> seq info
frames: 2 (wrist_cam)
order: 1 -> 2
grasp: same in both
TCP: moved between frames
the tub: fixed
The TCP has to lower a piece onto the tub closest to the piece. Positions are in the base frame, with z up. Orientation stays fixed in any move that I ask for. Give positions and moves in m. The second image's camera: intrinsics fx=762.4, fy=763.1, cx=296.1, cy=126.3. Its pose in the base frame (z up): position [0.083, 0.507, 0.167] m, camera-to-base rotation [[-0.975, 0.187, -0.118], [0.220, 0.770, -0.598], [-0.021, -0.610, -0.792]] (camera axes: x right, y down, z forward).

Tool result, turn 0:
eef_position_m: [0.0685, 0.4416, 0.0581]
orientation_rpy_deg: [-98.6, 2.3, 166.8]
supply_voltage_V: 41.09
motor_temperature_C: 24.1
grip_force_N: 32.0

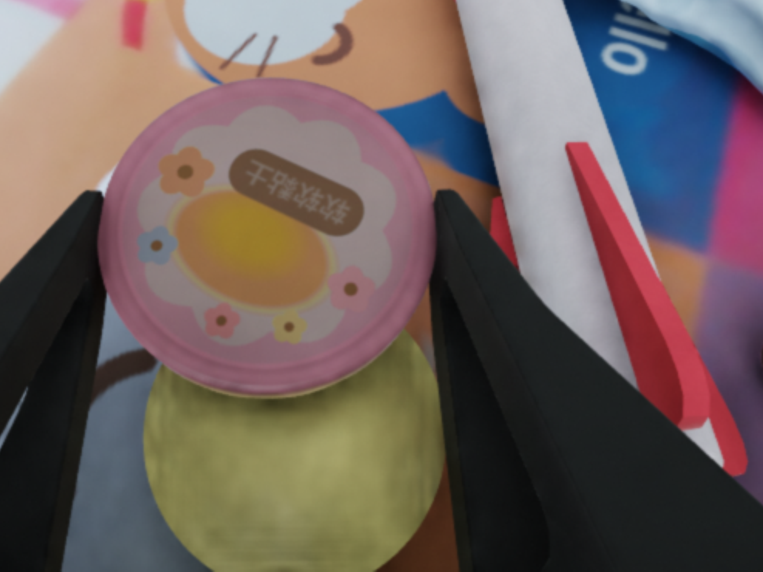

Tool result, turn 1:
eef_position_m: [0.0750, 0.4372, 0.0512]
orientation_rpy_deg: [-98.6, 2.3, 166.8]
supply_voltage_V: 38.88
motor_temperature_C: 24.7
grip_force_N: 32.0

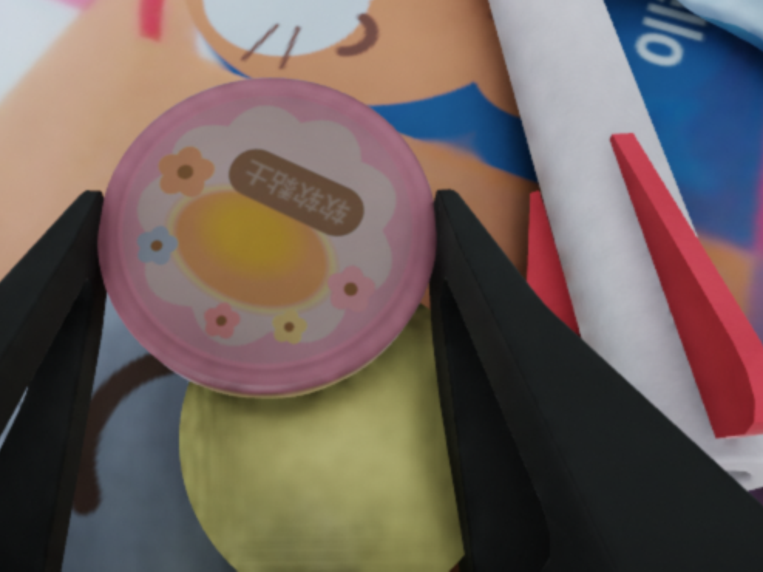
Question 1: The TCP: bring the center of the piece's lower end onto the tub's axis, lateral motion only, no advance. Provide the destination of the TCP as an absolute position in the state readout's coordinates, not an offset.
[0.0705, 0.4699, 0.0512]
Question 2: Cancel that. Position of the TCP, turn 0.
[0.0685, 0.4416, 0.0581]
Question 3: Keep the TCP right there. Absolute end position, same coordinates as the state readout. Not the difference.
[0.0750, 0.4372, 0.0512]
